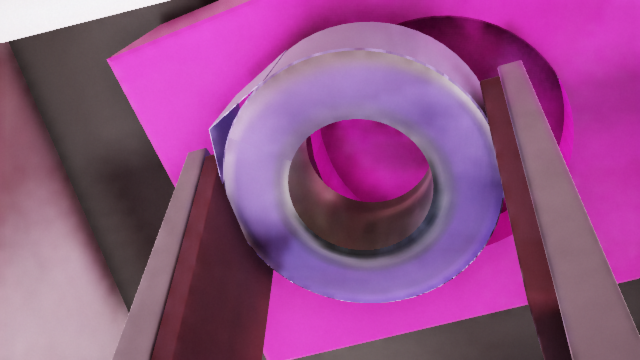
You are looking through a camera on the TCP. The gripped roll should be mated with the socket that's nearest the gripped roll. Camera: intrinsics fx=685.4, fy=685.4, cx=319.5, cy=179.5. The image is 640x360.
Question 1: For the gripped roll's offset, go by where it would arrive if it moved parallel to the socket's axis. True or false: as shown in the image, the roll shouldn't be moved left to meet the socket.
True
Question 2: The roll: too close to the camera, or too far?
Too close
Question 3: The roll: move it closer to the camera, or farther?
Farther
